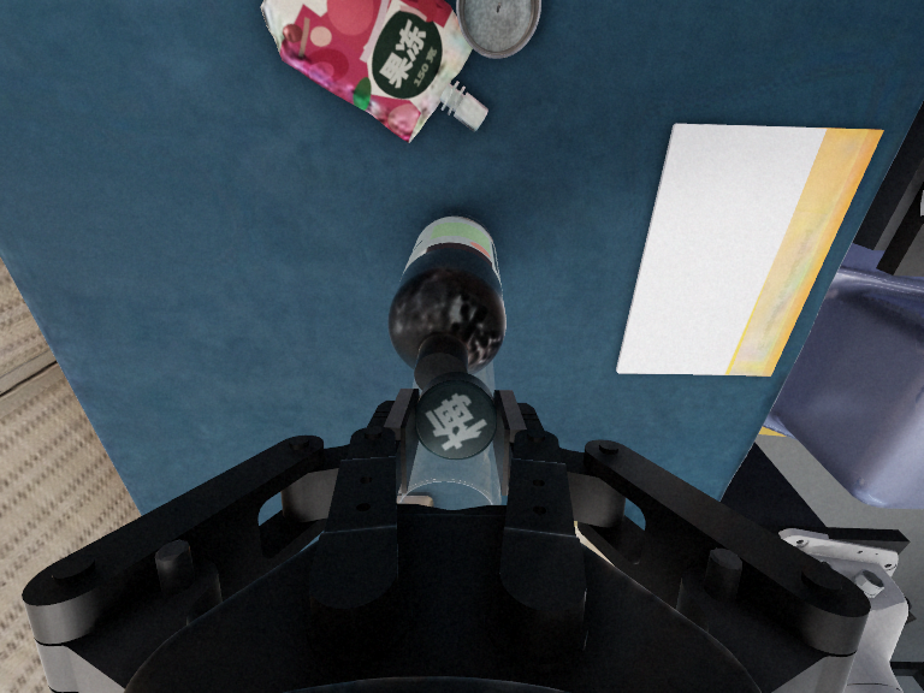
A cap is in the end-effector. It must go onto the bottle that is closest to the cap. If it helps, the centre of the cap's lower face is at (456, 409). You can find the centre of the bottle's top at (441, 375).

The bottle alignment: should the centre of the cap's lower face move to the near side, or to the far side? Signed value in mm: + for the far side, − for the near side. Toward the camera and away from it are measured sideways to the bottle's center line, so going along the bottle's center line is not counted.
+4.0
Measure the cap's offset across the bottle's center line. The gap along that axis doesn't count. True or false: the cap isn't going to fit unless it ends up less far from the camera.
False
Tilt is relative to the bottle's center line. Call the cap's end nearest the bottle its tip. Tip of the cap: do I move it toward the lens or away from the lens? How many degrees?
Toward the lens, 21°
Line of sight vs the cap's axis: 18°
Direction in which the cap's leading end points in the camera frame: [0.00, -0.16, 0.99]
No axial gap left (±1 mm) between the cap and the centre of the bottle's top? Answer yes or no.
No
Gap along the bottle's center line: 27.5 mm
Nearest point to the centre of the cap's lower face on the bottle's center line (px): (436, 415)
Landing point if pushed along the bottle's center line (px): (458, 369)
